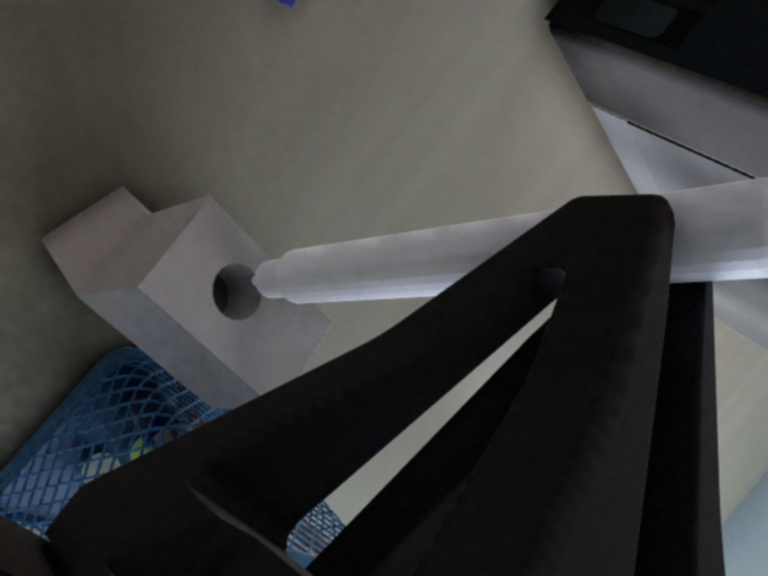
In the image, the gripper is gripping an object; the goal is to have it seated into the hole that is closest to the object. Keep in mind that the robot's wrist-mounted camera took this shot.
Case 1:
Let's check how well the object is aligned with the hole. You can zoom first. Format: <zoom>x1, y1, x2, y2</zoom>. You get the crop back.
<zoom>150, 210, 310, 370</zoom>
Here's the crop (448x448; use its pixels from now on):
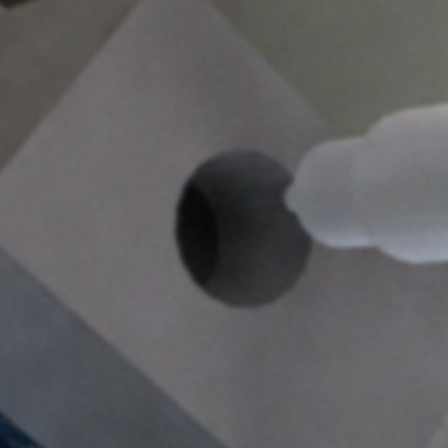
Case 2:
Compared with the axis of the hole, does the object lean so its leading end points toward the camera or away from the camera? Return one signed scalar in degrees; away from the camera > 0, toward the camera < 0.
2
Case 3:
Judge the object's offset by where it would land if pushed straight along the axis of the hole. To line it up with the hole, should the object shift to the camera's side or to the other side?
the camera's side
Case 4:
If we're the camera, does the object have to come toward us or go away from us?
toward us
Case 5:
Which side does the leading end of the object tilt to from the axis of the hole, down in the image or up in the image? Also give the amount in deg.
Up, 1°
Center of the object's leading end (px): (291, 199)
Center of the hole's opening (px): (245, 228)
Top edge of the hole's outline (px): (234, 148)
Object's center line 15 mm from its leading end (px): (393, 188)
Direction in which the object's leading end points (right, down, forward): [-0.67, 0.05, 0.75]
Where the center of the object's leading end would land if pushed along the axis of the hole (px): (279, 200)
